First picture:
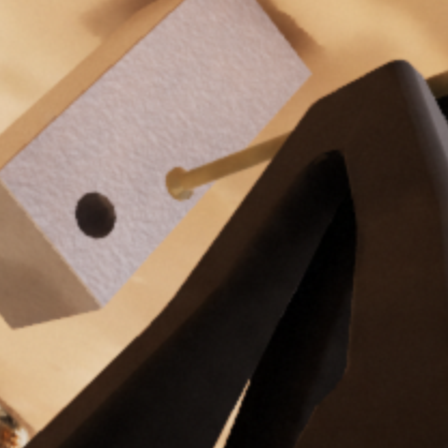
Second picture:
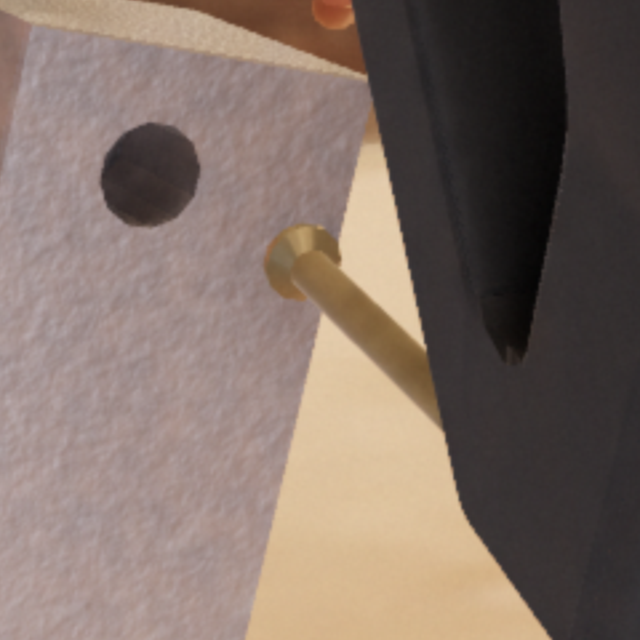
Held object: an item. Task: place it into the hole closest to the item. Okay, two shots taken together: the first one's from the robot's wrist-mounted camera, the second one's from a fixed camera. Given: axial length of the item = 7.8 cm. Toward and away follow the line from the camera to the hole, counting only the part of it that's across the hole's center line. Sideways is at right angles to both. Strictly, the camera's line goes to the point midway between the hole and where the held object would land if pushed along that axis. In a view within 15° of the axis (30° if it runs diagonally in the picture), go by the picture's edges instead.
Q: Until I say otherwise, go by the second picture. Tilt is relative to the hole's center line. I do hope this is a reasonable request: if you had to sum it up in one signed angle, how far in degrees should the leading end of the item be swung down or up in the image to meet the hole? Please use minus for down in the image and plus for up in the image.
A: -8°

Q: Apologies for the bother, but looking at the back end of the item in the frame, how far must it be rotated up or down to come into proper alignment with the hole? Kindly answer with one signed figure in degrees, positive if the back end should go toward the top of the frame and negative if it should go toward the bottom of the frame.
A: +8°
